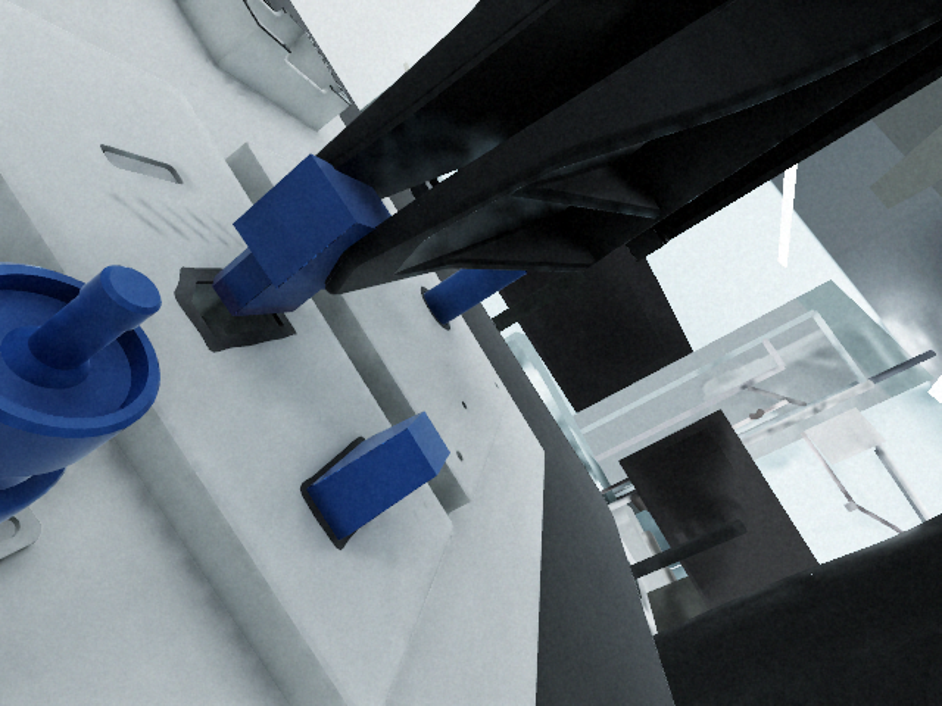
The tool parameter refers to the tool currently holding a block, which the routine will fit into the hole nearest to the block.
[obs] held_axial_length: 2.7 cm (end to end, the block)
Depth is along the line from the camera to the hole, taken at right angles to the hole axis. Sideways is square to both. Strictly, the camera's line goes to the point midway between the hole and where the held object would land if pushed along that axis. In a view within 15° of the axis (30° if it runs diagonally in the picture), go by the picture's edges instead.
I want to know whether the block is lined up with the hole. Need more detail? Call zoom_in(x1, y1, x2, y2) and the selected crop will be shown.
zoom_in(130, 90, 460, 420)
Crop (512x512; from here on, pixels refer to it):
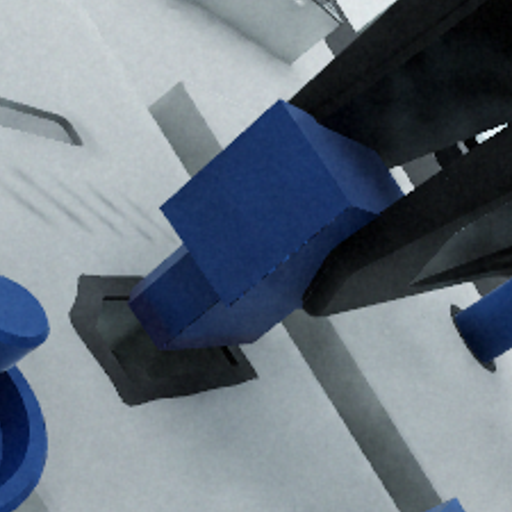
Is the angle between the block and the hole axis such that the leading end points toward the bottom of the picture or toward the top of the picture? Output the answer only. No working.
down
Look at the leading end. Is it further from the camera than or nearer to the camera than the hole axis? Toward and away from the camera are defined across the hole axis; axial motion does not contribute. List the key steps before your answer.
Leading end at x=191, y=318, hole at x=167, y=334
Gap along the axis ≈ 1.7 mm
Pushed straight in, it lands at x=180, y=326
Its miss has a component of 15.3 px further from the camera
Scale that way ≈ 4.92 px/mm
Offset = 15.3 / 4.92 = 3.1 mm
=> further
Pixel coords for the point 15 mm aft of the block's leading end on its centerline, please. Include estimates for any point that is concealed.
x=285, y=240
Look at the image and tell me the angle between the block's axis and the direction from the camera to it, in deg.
60°
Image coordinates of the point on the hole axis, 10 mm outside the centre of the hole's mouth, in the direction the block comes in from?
x=233, y=286
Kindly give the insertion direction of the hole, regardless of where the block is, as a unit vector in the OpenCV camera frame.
[-0.84, 0.50, 0.23]
